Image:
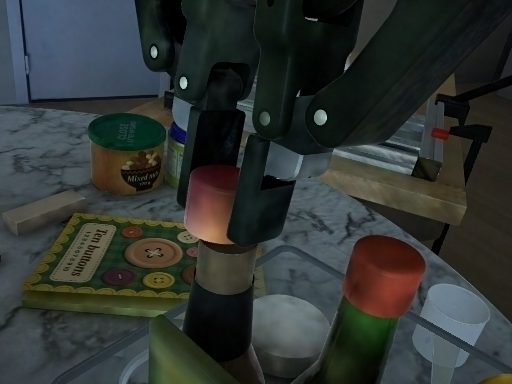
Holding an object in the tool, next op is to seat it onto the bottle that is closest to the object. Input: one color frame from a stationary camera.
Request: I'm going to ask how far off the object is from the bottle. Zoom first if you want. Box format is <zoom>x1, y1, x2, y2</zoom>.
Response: <zoom>140, 160, 280, 300</zoom>
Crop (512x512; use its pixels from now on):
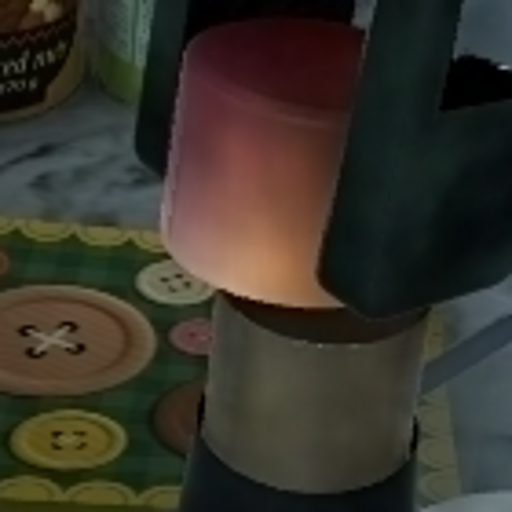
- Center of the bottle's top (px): [326, 279]
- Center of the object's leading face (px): [289, 244]
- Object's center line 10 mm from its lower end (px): [305, 151]
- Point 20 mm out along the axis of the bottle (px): [350, 98]
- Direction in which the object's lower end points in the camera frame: [-0.18, 0.91, 0.38]
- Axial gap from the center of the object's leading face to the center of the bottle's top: 3 mm
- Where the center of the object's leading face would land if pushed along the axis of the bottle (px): [286, 268]
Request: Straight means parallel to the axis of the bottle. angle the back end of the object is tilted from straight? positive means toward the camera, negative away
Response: -5°
